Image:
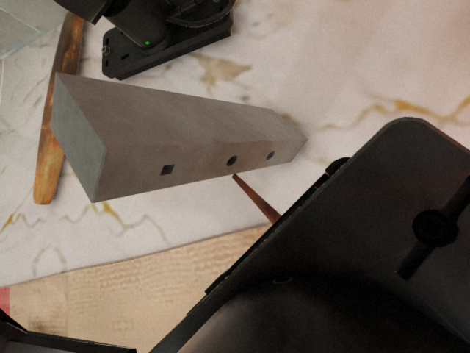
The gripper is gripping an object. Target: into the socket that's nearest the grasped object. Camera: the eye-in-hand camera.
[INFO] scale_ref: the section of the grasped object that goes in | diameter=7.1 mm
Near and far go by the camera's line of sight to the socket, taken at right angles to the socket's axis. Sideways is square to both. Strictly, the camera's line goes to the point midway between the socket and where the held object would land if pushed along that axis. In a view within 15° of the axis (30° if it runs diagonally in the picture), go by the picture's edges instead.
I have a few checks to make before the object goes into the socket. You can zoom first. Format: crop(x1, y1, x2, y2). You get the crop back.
crop(200, 130, 300, 230)
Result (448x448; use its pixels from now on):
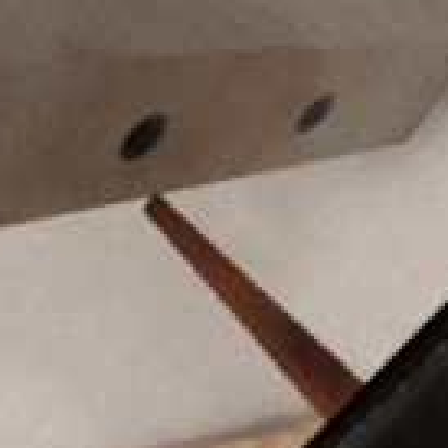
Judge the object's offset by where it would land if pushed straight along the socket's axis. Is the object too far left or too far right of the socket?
left
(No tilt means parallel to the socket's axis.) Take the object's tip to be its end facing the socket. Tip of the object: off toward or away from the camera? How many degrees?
Toward, 10°
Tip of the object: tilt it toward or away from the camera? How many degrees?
Away, 10°
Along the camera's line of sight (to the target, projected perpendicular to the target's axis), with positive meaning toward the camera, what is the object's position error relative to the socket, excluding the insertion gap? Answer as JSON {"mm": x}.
{"mm": -4.4}
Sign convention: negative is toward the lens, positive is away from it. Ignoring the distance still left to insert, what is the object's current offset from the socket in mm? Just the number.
4.4
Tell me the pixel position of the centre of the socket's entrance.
[143, 137]
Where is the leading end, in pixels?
[148, 200]
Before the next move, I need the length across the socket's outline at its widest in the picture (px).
62 px
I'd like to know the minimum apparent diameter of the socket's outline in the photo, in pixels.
27 px
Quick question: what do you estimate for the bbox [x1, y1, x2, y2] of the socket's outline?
[119, 113, 167, 161]
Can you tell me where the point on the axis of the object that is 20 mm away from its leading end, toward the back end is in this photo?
[248, 304]
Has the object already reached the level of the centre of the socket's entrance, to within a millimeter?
No
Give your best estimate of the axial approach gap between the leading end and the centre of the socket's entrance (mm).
5.3 mm
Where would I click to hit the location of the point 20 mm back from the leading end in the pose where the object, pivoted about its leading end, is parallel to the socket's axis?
[243, 302]
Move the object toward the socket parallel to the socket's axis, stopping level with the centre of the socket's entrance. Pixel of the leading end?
[124, 174]
